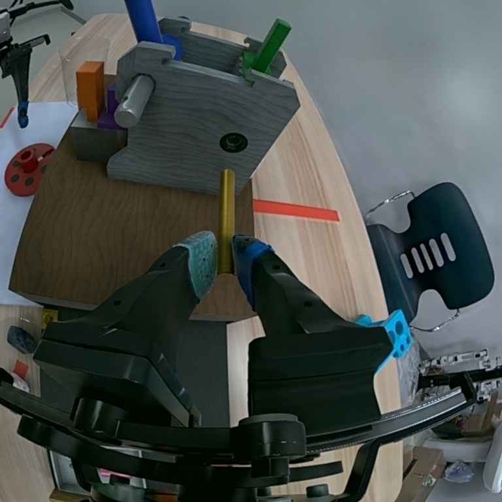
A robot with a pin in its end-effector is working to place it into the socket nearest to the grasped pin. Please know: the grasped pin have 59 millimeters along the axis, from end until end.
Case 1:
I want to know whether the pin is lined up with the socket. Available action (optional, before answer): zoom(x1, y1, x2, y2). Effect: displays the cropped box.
zoom(180, 120, 290, 230)
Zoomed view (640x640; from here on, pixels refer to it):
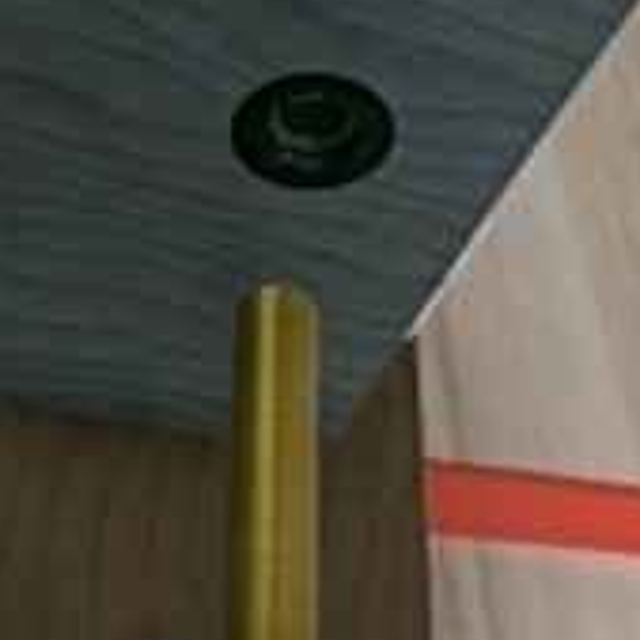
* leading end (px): (275, 309)
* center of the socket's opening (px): (313, 132)
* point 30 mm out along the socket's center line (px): (305, 344)
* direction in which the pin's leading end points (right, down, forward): [-0.03, -0.93, 0.38]
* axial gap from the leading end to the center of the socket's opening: 25.8 mm
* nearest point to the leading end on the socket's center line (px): (306, 311)
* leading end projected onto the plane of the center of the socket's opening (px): (285, 130)
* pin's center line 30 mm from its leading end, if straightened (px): (264, 575)
